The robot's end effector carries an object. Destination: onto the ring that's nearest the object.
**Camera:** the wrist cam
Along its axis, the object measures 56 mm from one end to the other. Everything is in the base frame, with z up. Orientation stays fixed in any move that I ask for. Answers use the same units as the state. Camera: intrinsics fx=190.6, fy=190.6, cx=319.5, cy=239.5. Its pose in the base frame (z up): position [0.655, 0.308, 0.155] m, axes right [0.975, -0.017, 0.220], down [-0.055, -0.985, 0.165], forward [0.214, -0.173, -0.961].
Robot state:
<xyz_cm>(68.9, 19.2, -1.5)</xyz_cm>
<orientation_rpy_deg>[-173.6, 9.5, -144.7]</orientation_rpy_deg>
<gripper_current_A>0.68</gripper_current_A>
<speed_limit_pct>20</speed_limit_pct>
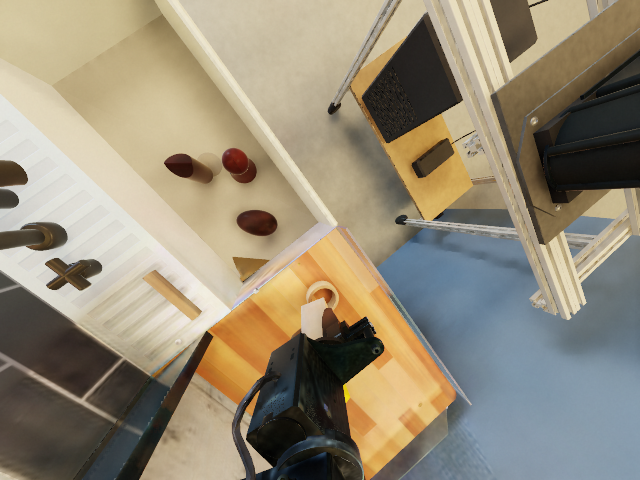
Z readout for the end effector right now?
-1.5
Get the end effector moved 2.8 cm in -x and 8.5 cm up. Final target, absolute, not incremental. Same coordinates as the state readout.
(66.1, 19.2, 7.0)
